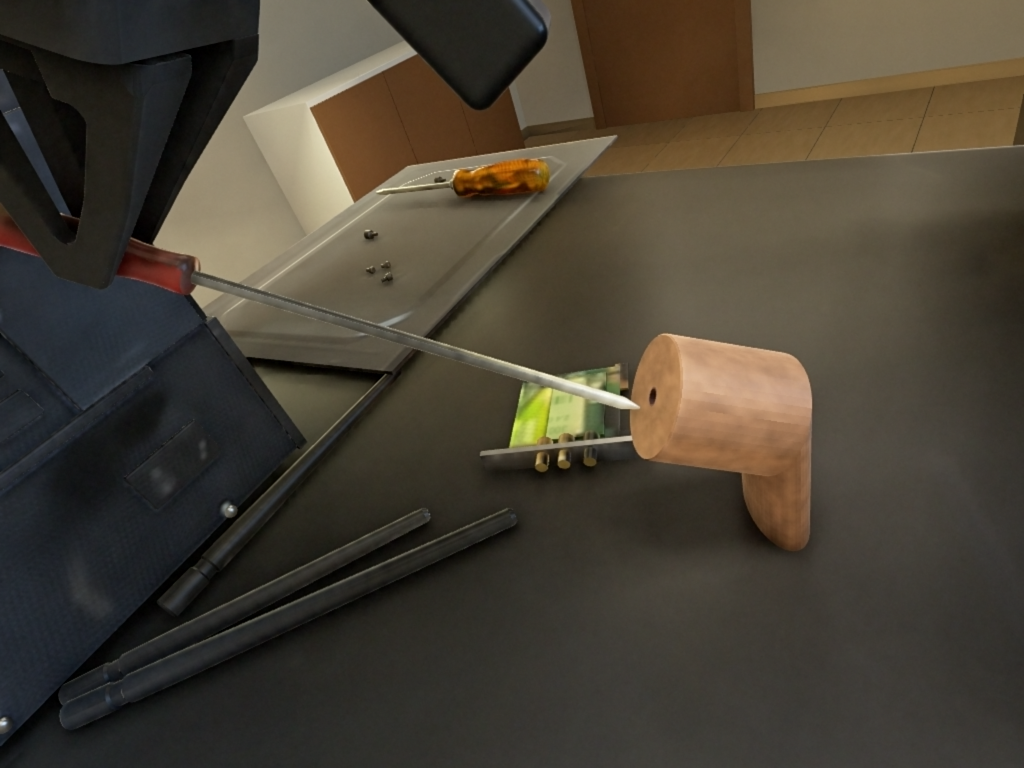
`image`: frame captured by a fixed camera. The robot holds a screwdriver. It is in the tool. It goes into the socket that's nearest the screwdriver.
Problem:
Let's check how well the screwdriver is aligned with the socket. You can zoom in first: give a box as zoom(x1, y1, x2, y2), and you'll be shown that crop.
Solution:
zoom(590, 360, 710, 480)
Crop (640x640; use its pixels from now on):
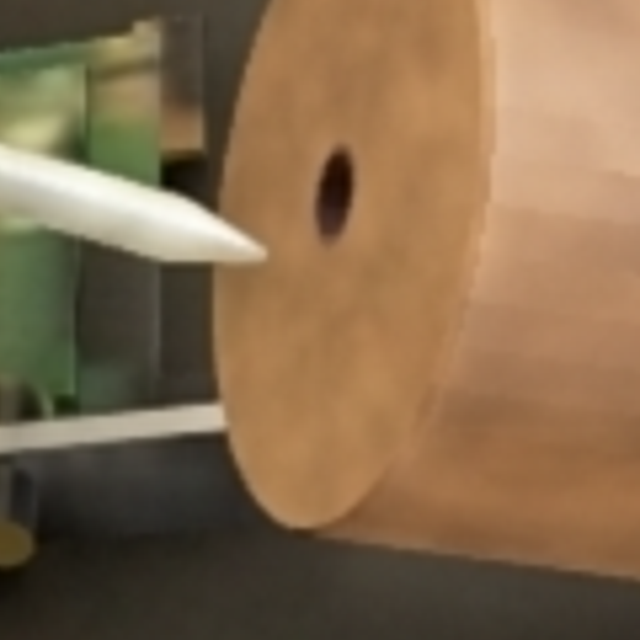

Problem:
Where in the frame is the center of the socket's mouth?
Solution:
[334, 194]

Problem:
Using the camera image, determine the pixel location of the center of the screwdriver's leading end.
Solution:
[262, 255]

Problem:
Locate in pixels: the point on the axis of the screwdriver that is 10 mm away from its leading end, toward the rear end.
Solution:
[113, 210]

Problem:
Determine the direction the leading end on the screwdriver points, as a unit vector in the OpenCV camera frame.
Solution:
[0.95, 0.28, 0.11]

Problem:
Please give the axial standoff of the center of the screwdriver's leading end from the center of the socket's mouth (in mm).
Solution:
5.6

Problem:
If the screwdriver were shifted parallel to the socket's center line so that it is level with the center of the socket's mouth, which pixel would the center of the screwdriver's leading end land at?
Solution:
[348, 267]

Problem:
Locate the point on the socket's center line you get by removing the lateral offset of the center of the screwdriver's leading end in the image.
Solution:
[250, 182]

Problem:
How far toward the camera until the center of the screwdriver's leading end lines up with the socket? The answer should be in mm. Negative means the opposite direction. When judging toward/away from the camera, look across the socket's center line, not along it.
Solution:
-4.0

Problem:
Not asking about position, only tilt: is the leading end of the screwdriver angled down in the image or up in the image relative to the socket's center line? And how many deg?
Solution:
8.0 degrees down

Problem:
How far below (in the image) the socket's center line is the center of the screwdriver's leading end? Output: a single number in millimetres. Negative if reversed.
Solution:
4.4
